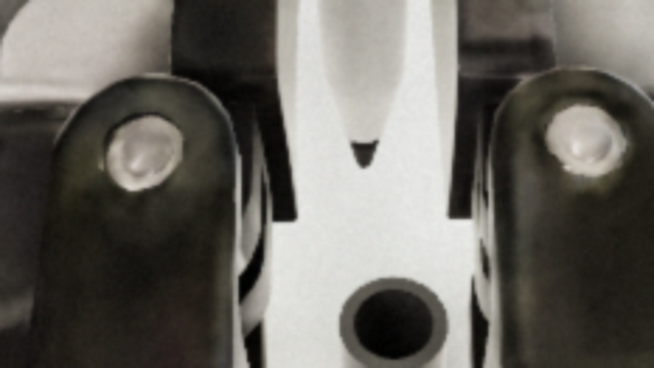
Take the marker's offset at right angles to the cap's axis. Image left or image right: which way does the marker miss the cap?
Image left
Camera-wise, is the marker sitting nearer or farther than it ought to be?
farther
